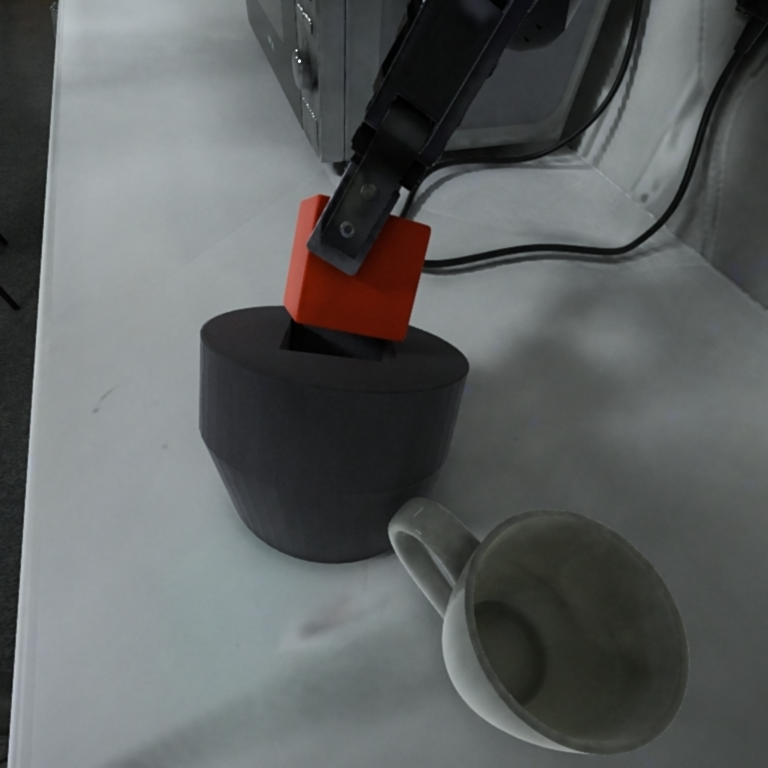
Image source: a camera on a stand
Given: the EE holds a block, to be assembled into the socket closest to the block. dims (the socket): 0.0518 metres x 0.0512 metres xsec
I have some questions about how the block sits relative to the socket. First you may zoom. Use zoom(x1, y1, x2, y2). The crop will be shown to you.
zoom(190, 240, 430, 480)
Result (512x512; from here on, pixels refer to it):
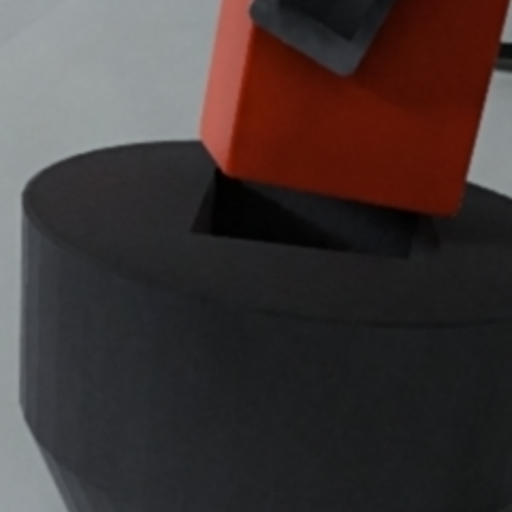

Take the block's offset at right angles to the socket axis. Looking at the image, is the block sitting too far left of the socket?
Yes

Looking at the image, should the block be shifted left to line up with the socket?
No

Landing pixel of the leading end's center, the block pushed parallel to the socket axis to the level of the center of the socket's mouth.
[315, 207]

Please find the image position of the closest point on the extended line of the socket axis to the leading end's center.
[325, 178]

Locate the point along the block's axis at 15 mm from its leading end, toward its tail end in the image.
[333, 108]

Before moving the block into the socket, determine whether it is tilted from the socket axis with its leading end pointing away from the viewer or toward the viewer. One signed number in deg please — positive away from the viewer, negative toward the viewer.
-6.6

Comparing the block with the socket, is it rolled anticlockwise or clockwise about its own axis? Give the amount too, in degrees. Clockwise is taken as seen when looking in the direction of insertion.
11.8° anticlockwise

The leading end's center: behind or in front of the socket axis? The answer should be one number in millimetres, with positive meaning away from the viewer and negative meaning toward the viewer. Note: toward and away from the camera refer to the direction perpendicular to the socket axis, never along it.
1.9

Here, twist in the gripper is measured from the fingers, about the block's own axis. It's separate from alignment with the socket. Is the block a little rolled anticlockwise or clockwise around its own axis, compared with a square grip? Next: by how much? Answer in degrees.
11.1° anticlockwise

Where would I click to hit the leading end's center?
[319, 175]

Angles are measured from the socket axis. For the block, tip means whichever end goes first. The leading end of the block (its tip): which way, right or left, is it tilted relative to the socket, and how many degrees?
Left, 4.7°

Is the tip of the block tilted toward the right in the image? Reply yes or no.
no

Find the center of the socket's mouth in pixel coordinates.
[320, 211]

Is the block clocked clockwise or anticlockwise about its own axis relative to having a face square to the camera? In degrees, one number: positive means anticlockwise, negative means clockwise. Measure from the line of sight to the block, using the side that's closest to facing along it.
14.6
